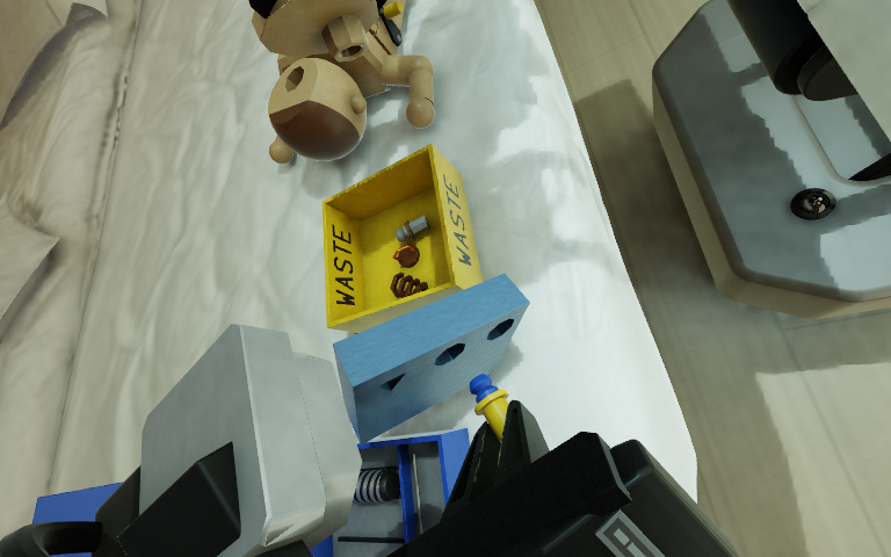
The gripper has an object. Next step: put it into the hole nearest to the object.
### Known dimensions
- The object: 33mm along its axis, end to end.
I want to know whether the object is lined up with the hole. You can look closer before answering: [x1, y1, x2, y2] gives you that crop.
[390, 300, 560, 470]
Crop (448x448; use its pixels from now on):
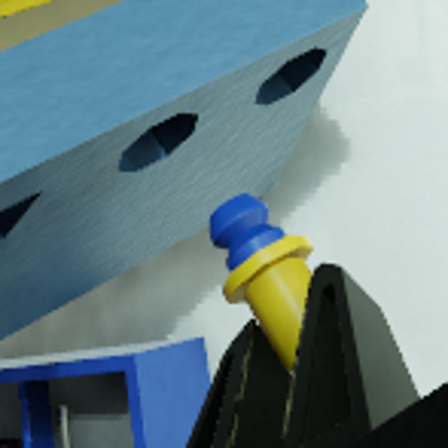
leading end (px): x=229, y=208
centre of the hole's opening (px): x=158, y=143
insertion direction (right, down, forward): [-0.52, -0.70, 0.50]
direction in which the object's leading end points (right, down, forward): [-0.48, -0.68, 0.55]
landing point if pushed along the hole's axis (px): x=176, y=128
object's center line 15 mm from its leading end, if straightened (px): x=271, y=271
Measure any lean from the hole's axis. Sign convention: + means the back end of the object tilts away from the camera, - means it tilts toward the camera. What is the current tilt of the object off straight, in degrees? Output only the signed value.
-3
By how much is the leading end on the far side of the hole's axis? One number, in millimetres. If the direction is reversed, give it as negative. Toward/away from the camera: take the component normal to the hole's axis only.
-1.0
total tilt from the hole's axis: 4°
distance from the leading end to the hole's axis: 5.1 mm
